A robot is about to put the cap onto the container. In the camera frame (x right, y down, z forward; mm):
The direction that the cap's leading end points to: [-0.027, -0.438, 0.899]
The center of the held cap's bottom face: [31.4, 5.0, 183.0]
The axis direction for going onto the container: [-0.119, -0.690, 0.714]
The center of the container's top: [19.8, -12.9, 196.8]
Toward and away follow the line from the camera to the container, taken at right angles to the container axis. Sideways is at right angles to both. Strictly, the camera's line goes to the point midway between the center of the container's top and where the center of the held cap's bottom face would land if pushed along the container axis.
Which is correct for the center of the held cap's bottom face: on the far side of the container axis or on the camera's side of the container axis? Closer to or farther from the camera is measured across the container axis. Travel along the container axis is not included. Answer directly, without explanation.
far side
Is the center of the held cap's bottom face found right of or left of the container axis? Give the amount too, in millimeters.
right, 7 mm
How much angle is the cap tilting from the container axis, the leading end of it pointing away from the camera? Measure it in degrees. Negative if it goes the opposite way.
19
